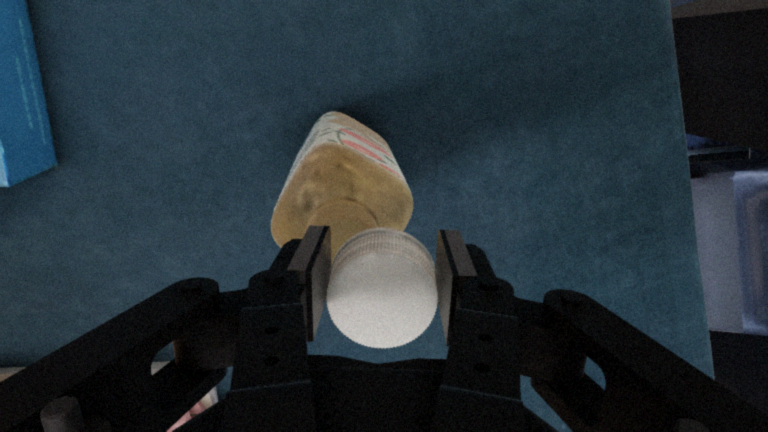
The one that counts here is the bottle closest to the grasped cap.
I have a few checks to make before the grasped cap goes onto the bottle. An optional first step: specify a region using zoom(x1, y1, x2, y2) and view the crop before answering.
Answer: zoom(220, 90, 520, 390)
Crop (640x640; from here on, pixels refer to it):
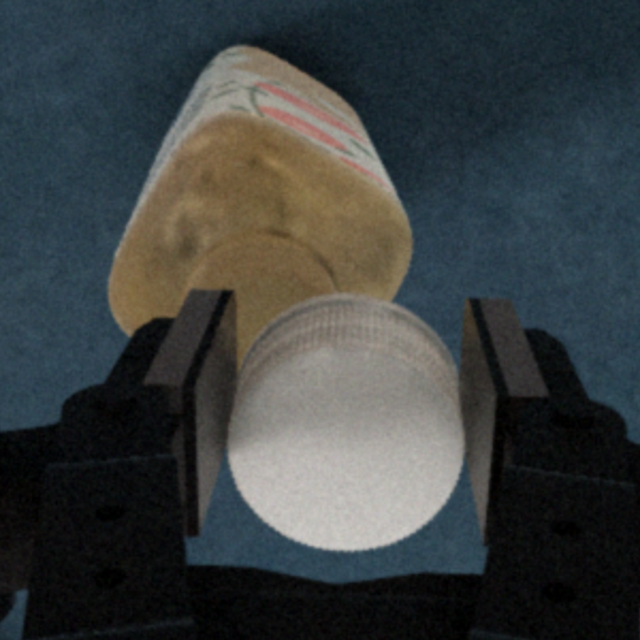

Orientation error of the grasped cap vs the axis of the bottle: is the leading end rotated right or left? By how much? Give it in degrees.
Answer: 6° right

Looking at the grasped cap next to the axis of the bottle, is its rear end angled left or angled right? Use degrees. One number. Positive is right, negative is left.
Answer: -6

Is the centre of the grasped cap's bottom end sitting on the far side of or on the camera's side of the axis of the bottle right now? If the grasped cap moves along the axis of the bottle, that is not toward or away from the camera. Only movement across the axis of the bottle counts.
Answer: Far side

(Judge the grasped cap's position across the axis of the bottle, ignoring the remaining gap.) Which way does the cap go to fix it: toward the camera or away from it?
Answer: Toward the camera, 3 mm.
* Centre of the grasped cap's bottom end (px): x=347, y=397
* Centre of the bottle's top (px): x=262, y=350
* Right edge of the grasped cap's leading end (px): x=460, y=390
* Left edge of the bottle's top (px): x=173, y=360
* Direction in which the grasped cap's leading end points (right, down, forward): [0.02, -0.33, 0.95]
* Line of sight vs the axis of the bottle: 24°
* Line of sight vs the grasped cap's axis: 27°
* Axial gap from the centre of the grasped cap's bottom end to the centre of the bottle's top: 0.016 m
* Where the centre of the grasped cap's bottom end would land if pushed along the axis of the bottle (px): x=340, y=358
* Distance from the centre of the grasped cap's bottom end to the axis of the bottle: 0.014 m
